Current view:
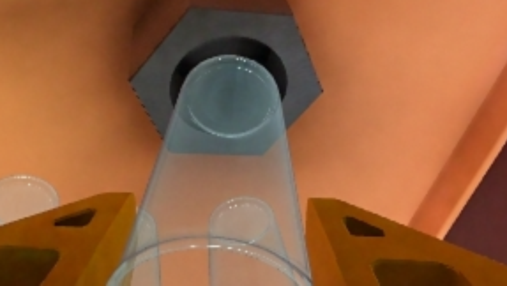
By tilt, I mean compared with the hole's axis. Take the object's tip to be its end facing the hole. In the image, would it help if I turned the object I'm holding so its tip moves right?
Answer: No
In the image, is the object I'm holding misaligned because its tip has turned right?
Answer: Yes
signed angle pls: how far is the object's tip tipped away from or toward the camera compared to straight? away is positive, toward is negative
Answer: +3.7°
